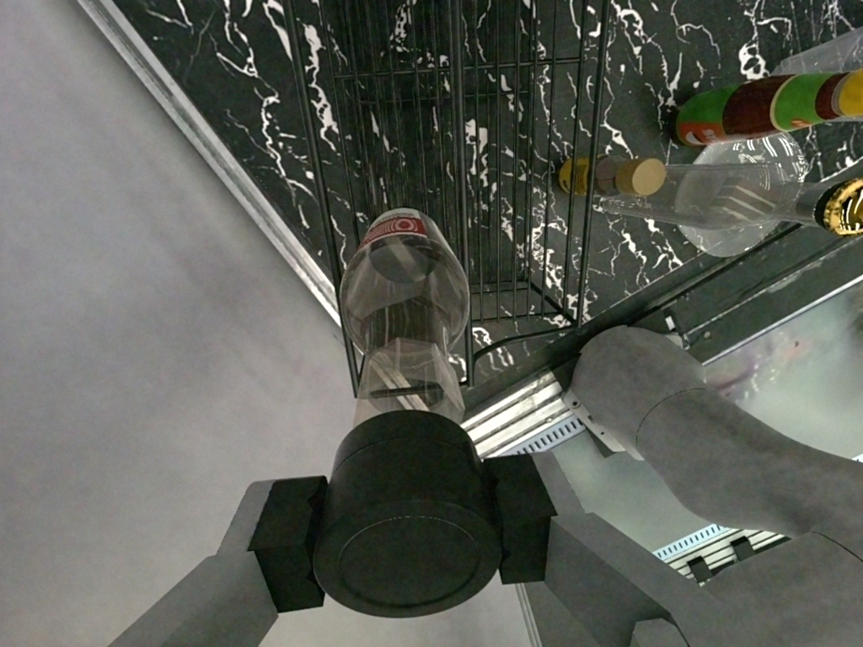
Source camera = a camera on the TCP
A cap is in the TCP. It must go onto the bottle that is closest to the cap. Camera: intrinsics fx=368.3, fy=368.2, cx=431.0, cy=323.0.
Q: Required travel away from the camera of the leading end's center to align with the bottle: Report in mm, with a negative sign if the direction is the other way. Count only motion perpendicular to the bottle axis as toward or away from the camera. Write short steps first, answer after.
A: Leading end at x=407, y=465, bottle at x=408, y=420
Gap along the axis ≈ 10.8 mm
Pushed straight on, it lands at x=406, y=435
Its miss has a component of 14.4 px away from the camera
Scale that way ≈ 3.17 px/mm
Offset = 14.4 / 3.17 = 4.5 mm
Final answer: -4.5

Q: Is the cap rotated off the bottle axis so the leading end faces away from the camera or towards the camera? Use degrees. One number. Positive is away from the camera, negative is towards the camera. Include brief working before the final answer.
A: If it were straight, the cap would be seen about 43° from end-on
It's seen about 46° from end-on
Its back end leans 46 - 43 = 3° away from the camera, so its leading end points towards the camera
Final answer: -3

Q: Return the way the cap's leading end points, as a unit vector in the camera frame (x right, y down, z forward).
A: [-0.08, -0.42, 0.90]

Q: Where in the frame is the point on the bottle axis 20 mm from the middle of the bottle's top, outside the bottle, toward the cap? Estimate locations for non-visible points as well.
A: x=409, y=481

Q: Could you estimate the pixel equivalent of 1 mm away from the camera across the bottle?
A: 3.2

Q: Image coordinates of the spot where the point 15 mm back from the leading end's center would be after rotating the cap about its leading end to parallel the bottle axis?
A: x=407, y=522

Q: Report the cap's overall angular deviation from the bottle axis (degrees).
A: 3
